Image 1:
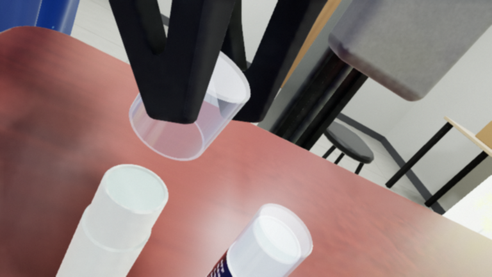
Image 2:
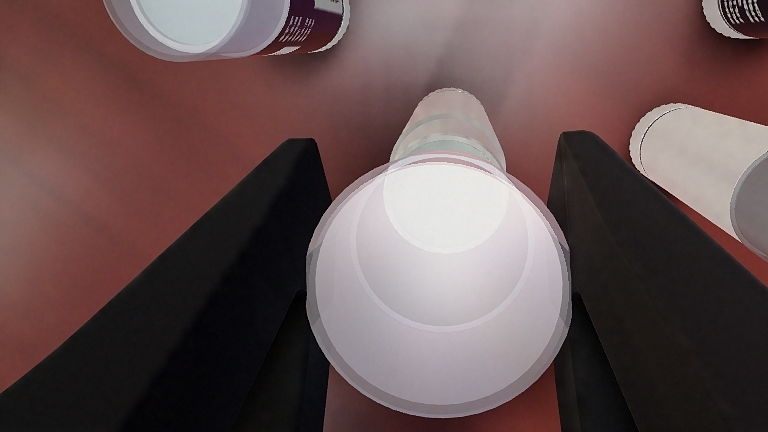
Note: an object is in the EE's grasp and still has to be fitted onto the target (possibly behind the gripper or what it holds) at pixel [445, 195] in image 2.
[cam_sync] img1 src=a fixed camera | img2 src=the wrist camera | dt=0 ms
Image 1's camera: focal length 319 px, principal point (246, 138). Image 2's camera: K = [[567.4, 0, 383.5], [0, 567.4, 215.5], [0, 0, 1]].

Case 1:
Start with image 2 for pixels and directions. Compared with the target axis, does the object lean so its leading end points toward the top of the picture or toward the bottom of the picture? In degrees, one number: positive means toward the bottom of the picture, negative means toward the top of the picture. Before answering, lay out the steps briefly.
Leading end at (440, 243)
20 mm back along its center line: (436, 279)
If it were straight, that would be at (436, 310)
The difference has a component of 29.6 px toward the top of the picture
At about 9.13 px/mm, that's 29.6 / 9.13 = 3.2 mm
Its tail end leans asin(3.2 / 20) = 9° that way, so its leading end points toward the bottom of the picture
=> 9
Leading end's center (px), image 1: (169, 127)
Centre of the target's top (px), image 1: (137, 186)
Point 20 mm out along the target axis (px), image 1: (160, 142)
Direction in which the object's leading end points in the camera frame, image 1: [-0.59, 0.63, 0.50]
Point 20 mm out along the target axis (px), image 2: (443, 231)
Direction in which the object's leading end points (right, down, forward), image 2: [0.12, -0.13, 0.98]
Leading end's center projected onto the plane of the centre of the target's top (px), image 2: (444, 193)
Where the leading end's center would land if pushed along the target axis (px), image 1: (138, 187)
